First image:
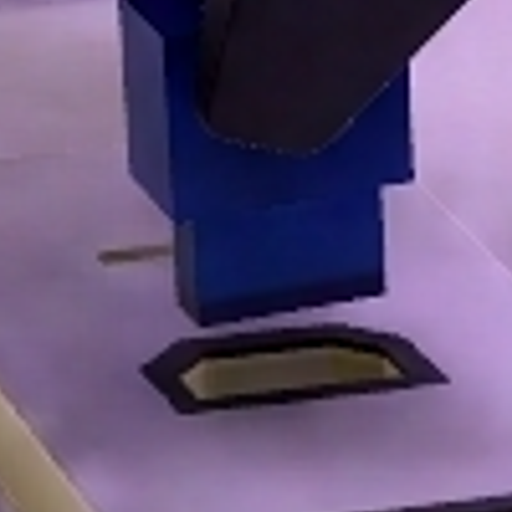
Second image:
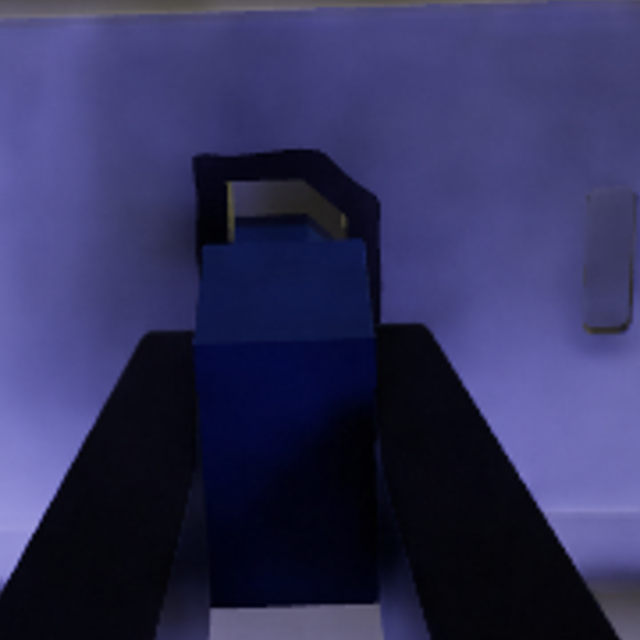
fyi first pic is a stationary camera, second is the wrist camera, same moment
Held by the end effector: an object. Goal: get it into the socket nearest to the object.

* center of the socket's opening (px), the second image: [289, 277]
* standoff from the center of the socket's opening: 6.5 mm
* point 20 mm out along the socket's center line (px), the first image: [288, 139]
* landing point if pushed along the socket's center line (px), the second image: [286, 268]
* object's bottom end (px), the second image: [287, 306]
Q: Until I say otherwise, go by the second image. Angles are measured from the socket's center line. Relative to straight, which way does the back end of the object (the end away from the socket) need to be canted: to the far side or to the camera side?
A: Far side
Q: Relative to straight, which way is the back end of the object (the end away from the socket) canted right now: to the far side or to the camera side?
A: Camera side
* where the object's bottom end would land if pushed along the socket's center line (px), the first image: [277, 367]
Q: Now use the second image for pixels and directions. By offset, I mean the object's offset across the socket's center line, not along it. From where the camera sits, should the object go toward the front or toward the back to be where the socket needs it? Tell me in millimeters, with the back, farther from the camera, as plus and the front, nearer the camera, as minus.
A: +0.8 mm
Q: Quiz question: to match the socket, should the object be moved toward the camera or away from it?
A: Away from it
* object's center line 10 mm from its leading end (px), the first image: [271, 182]
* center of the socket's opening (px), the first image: [285, 365]
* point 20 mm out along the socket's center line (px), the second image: [291, 405]
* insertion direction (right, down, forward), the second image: [0.01, -0.41, 0.91]
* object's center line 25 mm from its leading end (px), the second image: [289, 465]
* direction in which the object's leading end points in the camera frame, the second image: [0.01, -0.34, 0.94]
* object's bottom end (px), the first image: [277, 294]
